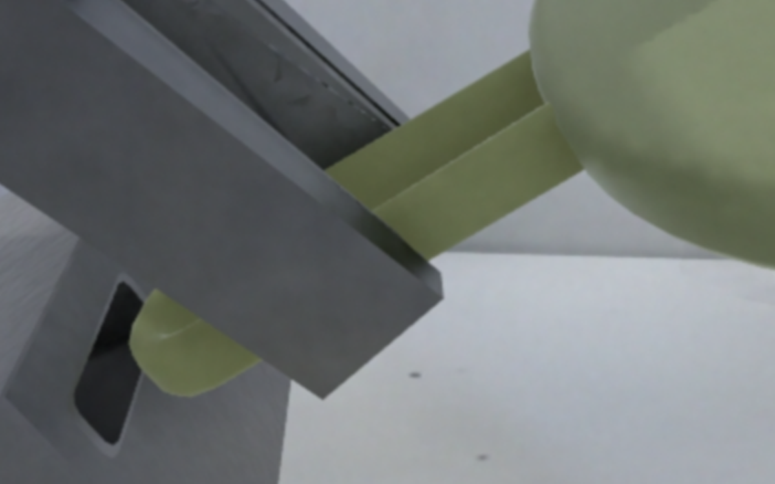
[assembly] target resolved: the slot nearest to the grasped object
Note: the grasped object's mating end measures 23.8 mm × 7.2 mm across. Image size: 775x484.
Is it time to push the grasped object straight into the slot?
Not yet. Tilt the grasped object's back end 5 degrees toward the bottom of the picture, pivoting on its leading end. Then push it straight in.
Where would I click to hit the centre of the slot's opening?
[118, 357]
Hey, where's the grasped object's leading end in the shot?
[147, 345]
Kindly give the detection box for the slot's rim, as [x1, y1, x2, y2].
[69, 276, 158, 452]
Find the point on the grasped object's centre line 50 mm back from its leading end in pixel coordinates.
[530, 118]
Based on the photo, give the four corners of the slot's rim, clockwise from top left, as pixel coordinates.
[121, 276], [158, 320], [114, 452], [69, 403]
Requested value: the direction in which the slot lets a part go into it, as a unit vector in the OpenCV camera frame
[-0.86, 0.40, 0.31]
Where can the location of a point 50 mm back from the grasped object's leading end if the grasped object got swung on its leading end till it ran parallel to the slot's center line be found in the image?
[550, 156]
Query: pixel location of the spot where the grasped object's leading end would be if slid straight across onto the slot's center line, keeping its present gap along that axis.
[145, 345]
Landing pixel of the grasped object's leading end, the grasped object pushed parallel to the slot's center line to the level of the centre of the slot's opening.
[120, 358]
